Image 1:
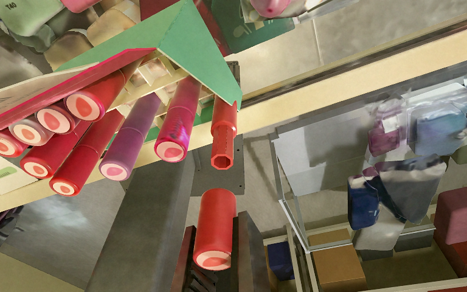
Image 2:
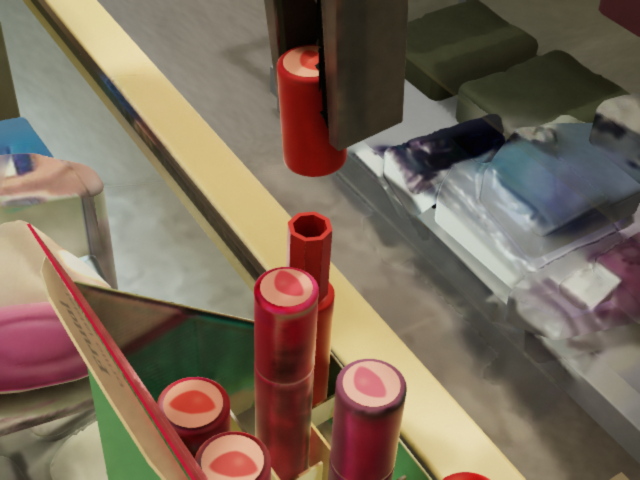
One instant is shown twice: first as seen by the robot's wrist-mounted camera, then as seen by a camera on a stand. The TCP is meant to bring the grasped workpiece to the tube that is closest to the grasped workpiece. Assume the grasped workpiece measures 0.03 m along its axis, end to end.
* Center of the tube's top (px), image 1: (222, 162)
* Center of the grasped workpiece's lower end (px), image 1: (218, 199)
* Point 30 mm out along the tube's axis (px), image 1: (219, 208)
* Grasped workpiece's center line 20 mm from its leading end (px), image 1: (216, 237)
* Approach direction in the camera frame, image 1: [0.01, -0.66, 0.75]
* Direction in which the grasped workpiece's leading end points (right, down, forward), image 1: [0.01, -0.60, 0.80]
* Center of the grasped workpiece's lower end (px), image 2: (315, 157)
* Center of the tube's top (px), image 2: (310, 226)
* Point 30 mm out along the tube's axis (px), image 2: (314, 141)
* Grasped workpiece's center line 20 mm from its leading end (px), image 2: (312, 95)
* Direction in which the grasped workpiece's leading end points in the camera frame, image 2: [0.03, 0.73, 0.69]
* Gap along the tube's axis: 25.0 mm
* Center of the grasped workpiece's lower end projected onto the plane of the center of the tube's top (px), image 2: (311, 227)
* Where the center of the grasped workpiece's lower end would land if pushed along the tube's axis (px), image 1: (221, 162)

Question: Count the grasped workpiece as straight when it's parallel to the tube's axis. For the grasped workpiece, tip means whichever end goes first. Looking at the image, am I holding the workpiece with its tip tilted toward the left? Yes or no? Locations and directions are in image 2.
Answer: No

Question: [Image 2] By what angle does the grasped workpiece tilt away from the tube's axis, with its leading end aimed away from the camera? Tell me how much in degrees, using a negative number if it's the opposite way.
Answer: 1
